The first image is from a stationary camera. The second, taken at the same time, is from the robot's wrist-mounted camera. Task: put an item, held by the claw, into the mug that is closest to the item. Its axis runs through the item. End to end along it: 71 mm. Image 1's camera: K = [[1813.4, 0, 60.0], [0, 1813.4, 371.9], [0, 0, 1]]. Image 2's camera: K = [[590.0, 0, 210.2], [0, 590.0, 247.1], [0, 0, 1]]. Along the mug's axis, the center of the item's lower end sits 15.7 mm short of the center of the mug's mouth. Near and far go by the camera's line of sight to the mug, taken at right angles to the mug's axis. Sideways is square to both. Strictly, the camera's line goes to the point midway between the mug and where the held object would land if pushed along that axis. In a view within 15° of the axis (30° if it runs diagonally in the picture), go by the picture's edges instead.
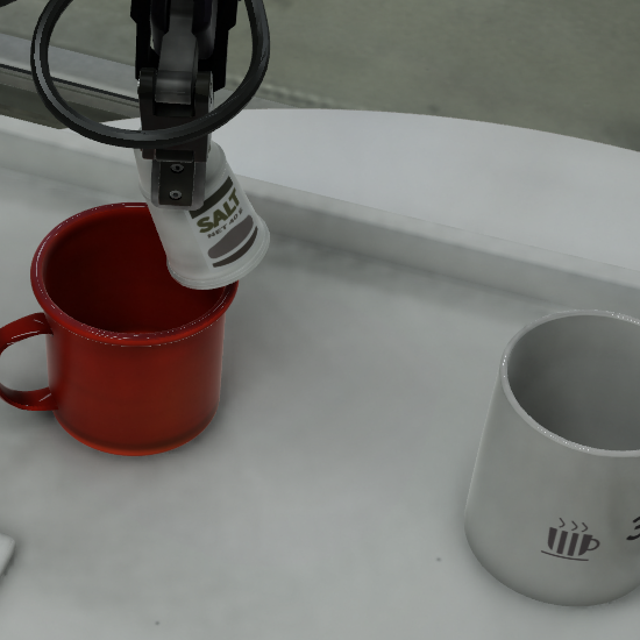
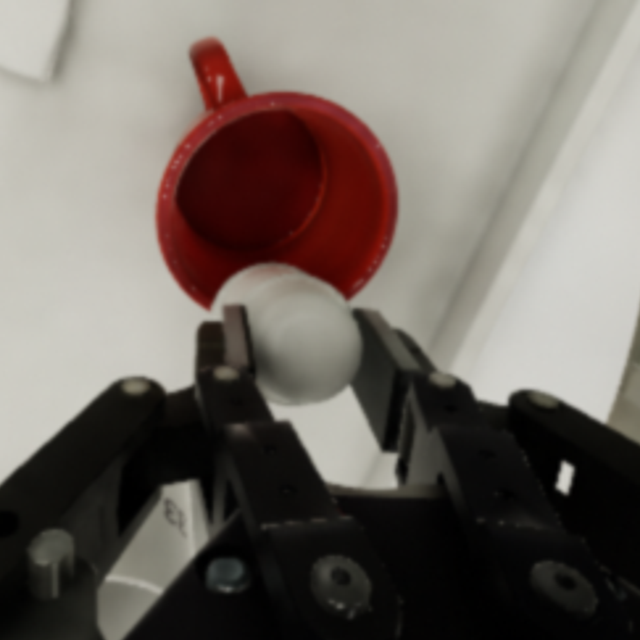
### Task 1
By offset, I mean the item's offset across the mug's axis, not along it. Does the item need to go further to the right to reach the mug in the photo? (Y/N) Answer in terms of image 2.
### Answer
Y
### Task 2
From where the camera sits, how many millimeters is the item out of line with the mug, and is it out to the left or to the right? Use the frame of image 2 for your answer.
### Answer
22 mm, to the left
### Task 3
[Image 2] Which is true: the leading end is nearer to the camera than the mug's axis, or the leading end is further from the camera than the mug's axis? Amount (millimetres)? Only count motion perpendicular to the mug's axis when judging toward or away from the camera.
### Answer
further, 29 mm
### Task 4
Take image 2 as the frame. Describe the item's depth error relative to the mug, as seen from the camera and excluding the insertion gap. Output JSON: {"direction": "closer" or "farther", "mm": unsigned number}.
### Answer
{"direction": "farther", "mm": 29}
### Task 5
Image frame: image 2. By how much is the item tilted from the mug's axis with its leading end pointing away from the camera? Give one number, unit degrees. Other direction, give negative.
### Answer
+19
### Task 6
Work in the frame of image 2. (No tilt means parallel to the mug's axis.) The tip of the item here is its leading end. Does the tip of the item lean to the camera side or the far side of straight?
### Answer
It leans to the far side, by 19°.
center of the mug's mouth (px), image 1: (135, 267)
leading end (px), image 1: (218, 250)
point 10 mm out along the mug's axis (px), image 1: (135, 250)
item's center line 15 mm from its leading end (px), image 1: (207, 226)
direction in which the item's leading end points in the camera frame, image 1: [0.38, 0.65, 0.66]
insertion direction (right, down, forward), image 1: [0.03, 0.70, 0.71]
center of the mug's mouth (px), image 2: (280, 219)
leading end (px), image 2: (271, 325)
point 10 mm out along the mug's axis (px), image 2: (285, 226)
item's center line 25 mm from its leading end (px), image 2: (282, 331)
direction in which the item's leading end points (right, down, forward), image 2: [-0.04, 0.05, 1.00]
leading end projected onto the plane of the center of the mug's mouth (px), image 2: (264, 308)
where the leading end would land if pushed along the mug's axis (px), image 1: (217, 278)
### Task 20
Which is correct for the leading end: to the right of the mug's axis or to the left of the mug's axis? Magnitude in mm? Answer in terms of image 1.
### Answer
right, 36 mm
